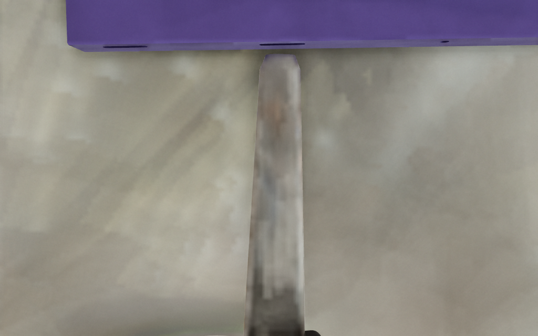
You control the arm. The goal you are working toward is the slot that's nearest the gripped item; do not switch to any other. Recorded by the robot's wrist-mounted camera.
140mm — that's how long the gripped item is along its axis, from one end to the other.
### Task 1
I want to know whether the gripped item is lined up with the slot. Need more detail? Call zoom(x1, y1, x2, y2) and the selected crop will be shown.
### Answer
zoom(220, 30, 400, 210)
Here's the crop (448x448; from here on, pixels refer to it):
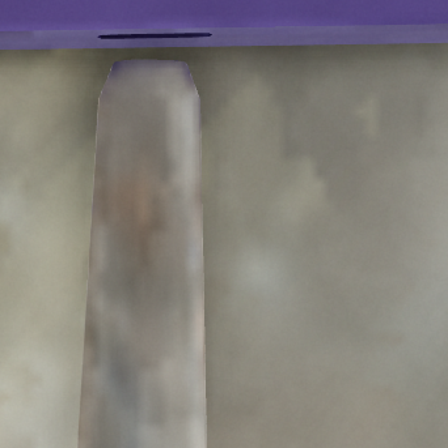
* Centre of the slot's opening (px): [154, 35]
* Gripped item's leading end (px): [150, 61]
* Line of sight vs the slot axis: 78°
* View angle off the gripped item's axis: 69°
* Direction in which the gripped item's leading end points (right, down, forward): [0.02, -0.99, 0.13]
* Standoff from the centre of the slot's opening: 2 mm
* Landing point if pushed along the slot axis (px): [149, 39]
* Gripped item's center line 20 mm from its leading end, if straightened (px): [150, 246]
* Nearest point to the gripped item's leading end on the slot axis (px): [154, 58]
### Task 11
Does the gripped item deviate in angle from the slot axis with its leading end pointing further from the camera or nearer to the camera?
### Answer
Further
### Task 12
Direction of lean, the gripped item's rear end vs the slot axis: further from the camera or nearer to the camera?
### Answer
Nearer
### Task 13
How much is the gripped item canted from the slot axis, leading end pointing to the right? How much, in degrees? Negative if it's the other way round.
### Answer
1
